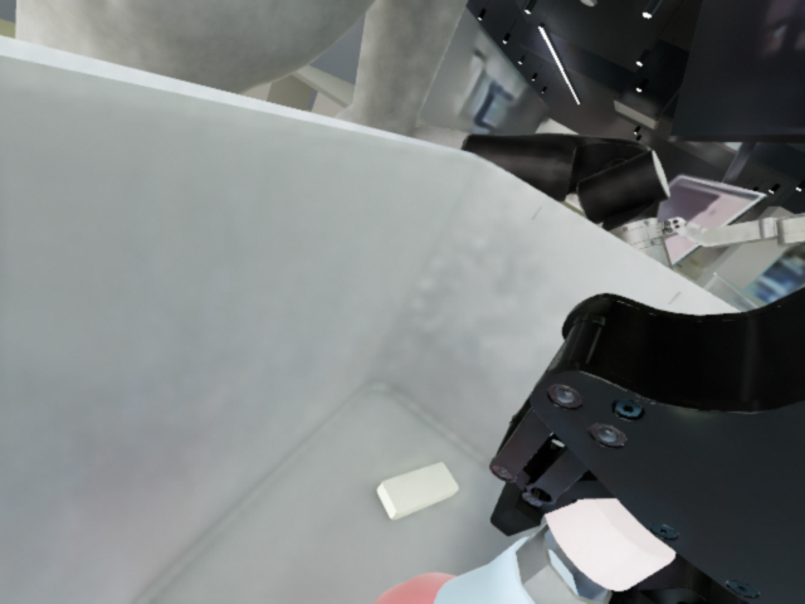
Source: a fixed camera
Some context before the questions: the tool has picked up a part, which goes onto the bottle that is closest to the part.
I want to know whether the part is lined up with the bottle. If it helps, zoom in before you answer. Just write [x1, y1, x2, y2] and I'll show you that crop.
[470, 434, 640, 604]
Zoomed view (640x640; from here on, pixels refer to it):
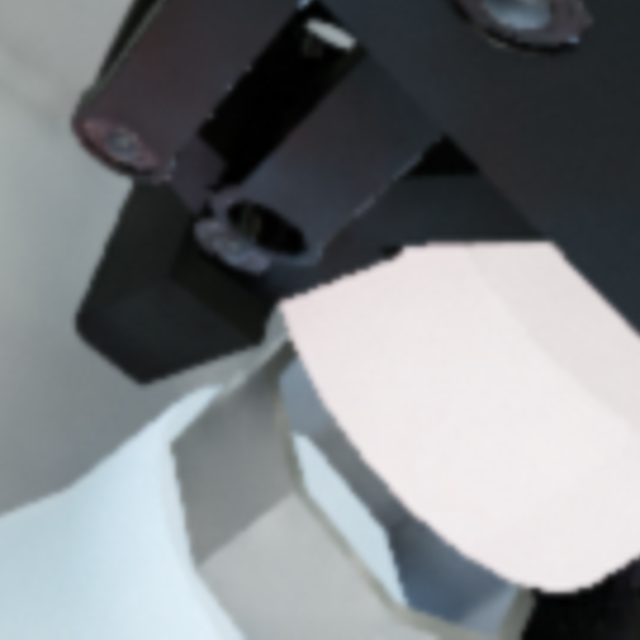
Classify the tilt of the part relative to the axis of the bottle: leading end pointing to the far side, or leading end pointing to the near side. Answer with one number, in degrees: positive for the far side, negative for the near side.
0
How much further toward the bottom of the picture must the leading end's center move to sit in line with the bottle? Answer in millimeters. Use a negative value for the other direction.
3.8
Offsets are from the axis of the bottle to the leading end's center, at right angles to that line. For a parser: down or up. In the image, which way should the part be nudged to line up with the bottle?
down
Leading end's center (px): (440, 365)
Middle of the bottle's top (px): (399, 474)
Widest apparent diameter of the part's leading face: 493 px
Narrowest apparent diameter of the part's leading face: 216 px
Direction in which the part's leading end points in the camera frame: [-0.45, 0.77, 0.45]
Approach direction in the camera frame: [-0.45, 0.77, 0.44]
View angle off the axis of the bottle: 54°
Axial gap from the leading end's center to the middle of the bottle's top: 9.1 mm
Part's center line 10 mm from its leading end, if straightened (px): (529, 295)
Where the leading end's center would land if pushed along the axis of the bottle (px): (364, 424)
